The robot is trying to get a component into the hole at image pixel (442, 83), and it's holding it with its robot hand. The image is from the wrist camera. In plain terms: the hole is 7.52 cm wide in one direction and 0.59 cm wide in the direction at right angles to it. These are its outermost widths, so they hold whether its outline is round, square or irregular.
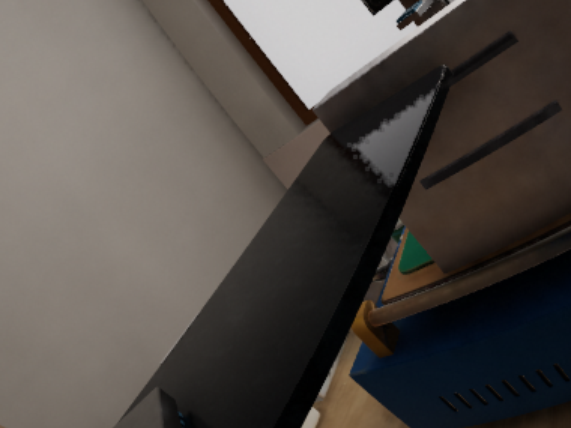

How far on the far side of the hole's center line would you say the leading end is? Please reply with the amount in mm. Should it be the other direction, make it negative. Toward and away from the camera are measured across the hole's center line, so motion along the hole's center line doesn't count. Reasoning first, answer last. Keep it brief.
Leading end at [385, 104], hole at [442, 83]
Gap along the axis ≈ 8.3 mm
Pushed straight in, it lands at [389, 98]
Its miss has a component of 33.9 px away from the camera
Scale that way ≈ 2.11 px/mm
Offset = 33.9 / 2.11 = 16.1 mm
Final answer: 16.1
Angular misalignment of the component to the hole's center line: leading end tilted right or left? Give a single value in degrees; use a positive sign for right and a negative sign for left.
2
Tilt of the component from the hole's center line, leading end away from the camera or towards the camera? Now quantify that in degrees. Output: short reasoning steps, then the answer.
Leading end at [385, 104]
50 mm back along its center line: [343, 177]
If it were straight, that would be at [356, 157]
The difference has a component of 24.7 px away from the camera
At about 2.43 px/mm, that's 24.7 / 2.43 = 10.2 mm
Its back end leans asin(10.2 / 50) = 12° that way, so its leading end points towards the camera
Final answer: towards, 12°
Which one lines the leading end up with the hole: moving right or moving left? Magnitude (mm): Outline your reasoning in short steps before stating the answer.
Leading end at [385, 104], hole at [442, 83]
Gap along the axis ≈ 8.3 mm
Pushed straight in, it lands at [389, 98]
Its miss has a component of 44.2 px left
Scale that way ≈ 2.25 px/mm
Offset = 44.2 / 2.25 = 19.6 mm
Final answer: right, 19.6 mm
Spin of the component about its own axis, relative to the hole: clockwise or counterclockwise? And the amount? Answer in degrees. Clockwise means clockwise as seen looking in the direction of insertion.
counterclockwise, 1°
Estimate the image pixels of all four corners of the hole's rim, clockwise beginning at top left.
[373, 121], [510, 30], [518, 41], [380, 131]
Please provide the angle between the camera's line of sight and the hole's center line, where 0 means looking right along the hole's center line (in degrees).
19°
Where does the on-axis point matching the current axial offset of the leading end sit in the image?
[441, 90]
